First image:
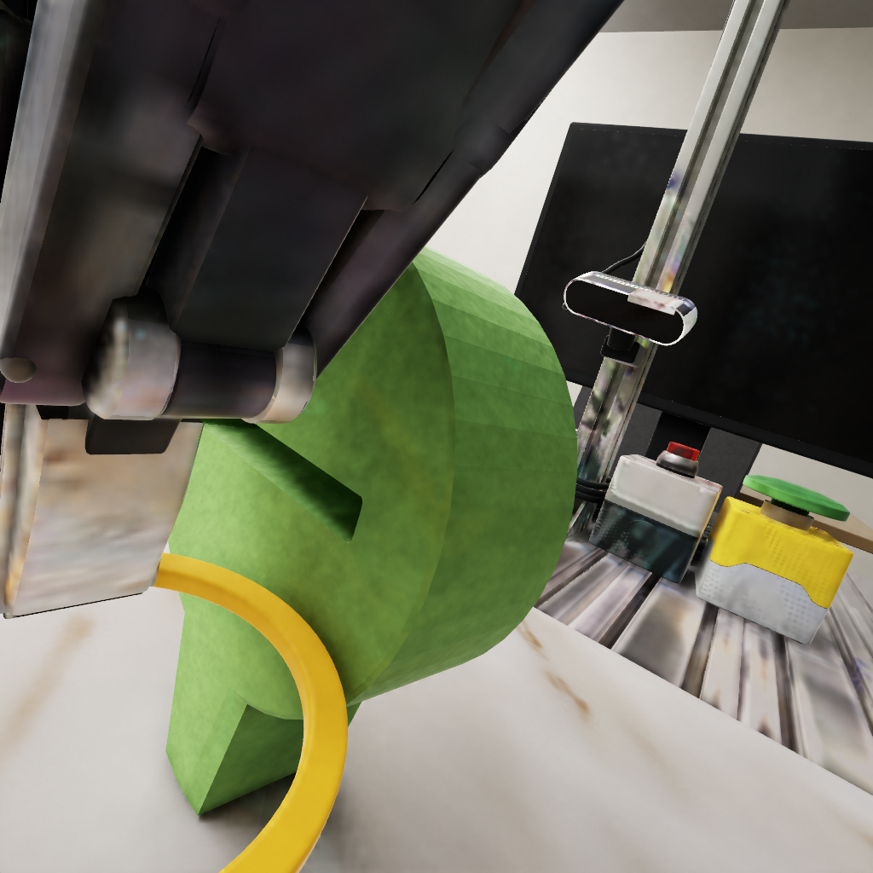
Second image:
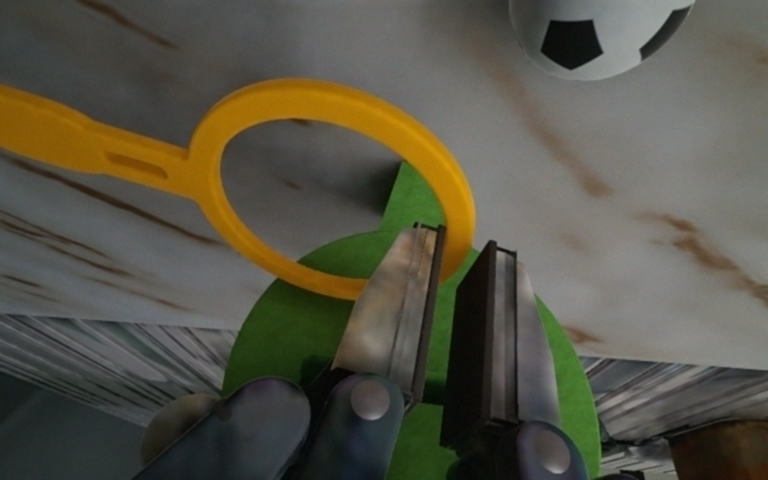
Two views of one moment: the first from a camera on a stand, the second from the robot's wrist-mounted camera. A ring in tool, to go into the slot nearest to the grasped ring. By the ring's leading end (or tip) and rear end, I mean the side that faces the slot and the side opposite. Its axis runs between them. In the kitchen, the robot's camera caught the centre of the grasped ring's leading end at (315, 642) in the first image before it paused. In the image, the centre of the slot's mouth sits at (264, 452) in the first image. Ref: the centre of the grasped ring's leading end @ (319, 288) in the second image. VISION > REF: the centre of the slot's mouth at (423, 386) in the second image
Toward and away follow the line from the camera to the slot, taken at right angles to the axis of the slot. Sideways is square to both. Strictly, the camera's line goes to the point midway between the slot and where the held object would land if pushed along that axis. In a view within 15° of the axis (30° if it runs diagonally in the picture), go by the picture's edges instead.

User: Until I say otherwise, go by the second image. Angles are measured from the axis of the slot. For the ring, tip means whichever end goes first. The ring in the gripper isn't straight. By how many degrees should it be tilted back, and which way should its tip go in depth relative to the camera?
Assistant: 3°, tip away from the camera
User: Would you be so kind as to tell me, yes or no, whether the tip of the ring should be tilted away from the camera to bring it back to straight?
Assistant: Yes
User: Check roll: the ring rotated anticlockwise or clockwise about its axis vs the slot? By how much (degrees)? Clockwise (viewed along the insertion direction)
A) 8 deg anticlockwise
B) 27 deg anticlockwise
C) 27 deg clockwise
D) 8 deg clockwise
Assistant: D
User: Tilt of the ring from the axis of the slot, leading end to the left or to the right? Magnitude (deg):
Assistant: Right, 2 deg
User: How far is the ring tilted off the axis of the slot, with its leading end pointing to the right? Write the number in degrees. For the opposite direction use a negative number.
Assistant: +2
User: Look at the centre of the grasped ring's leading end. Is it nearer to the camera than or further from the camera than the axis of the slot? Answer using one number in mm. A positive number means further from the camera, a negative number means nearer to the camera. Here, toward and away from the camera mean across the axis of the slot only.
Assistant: +11.0
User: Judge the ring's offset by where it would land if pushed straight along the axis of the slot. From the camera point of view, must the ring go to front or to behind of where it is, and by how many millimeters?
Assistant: To front, 11.0 mm
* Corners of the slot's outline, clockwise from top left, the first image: (205, 389), (364, 498), (350, 545), (197, 422)
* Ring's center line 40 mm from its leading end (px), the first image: (15, 735)
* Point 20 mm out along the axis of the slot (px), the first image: (157, 446)
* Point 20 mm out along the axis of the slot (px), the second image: (449, 363)
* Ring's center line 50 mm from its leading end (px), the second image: (340, 149)
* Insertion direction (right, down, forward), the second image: [-0.20, 0.54, 0.81]
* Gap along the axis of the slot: 0.5 mm
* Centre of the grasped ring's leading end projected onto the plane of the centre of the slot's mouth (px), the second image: (319, 288)
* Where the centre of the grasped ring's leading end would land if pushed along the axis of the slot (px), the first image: (317, 641)
